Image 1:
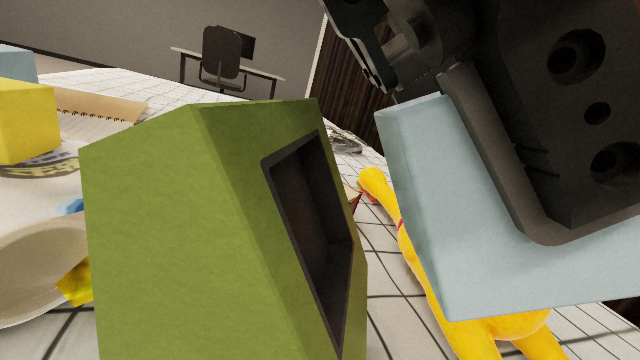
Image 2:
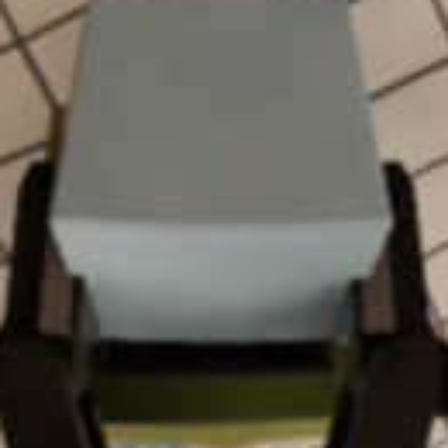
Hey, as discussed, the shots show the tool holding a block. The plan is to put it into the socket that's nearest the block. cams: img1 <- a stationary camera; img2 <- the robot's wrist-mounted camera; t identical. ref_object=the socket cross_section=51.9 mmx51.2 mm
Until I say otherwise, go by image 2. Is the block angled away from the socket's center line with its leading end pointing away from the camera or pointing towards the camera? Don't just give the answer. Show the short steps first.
Leading end at (216, 237)
50 mm back along its center line: (218, 96)
If it were straight, that would be at (243, 93)
The difference has a component of 7.3 px towards the camera
At about 4.68 px/mm, that's 7.3 / 4.68 = 1.6 mm
Its back end leans asin(1.6 / 50) = 2° that way, so its leading end points away from the camera
Final answer: Away

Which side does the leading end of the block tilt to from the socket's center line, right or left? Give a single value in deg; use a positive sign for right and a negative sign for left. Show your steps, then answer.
Leading end at (216, 237)
50 mm back along its center line: (218, 96)
If it were straight, that would be at (243, 93)
The difference has a component of 23.8 px left
At about 6.18 px/mm, that's 23.8 / 6.18 = 3.9 mm
Its back end leans asin(3.9 / 50) = 4° that way, so its leading end points right
Final answer: 4

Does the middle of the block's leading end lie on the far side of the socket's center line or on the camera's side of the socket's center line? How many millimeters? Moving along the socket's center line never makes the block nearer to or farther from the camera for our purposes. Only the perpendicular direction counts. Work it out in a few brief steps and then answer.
Image 2: leading end at (216, 237), socket at (210, 271)
Image 1: leading end at (400, 193), socket at (326, 219)
Let g be the gap along the axis, d the offset away from image 2's camera, and s the offset to the right in image 2
s ≈ -0.2 mm
In image 2 it looks 7.7 mm out along the axis: 0.43 g + 0.9 d = 7.7
In image 1 it looks 23.7 mm out along the axis: 0.96 g + 0.07 d - 0.28 s = 23.7
Solving: g = 24.9 mm, d = -3.3 mm
Final answer: 3.3 mm to the camera's side
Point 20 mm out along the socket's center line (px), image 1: (387, 207)
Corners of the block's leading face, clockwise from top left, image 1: (372, 110), (393, 111), (448, 328), (403, 227)
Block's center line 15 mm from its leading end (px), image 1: (453, 179)
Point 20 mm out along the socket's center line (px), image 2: (218, 234)
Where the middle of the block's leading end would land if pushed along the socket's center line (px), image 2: (207, 283)
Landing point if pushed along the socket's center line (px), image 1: (323, 209)
